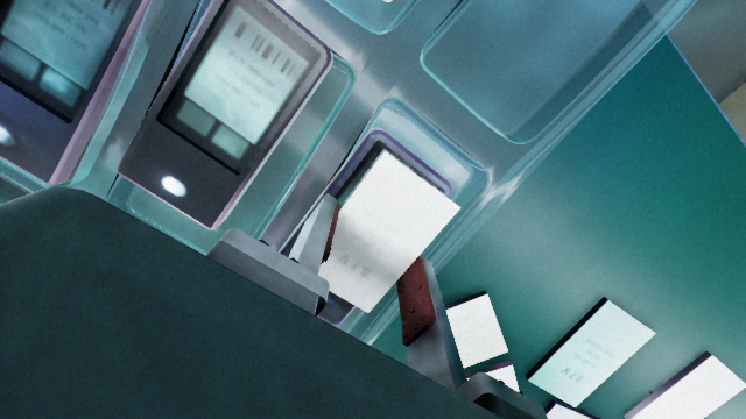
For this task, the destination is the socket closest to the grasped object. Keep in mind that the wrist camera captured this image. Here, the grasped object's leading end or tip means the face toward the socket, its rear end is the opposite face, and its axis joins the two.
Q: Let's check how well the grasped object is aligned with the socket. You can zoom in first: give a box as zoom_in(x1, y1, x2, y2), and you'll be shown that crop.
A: zoom_in(200, 90, 520, 410)
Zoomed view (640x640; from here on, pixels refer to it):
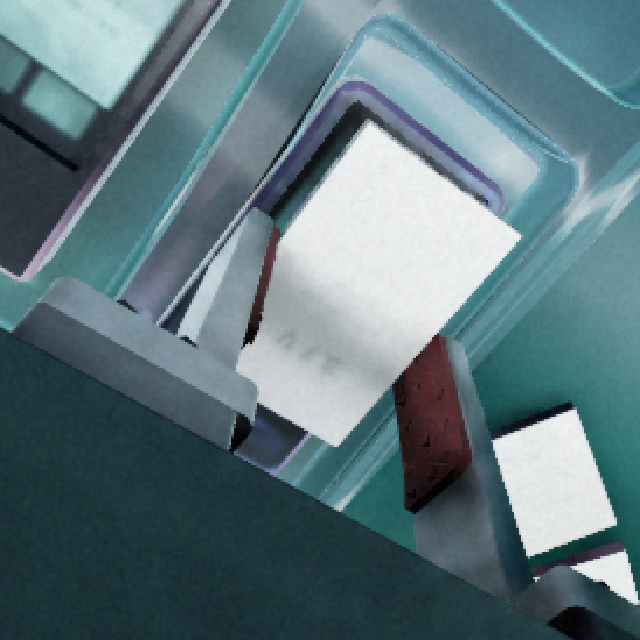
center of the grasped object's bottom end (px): (349, 291)
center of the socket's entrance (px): (340, 258)
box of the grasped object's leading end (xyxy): [190, 117, 516, 435]
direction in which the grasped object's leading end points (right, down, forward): [-0.06, -0.36, 0.93]
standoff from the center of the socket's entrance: 22 mm
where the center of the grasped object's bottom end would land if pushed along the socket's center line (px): (345, 258)
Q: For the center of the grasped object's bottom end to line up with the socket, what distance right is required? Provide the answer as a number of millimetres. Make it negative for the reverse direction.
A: -1
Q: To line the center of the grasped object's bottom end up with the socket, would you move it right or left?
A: left
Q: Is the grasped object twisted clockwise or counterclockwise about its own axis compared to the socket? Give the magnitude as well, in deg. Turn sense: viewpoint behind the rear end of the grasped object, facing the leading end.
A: counterclockwise, 1°
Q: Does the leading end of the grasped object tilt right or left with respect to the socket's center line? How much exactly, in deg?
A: 0°
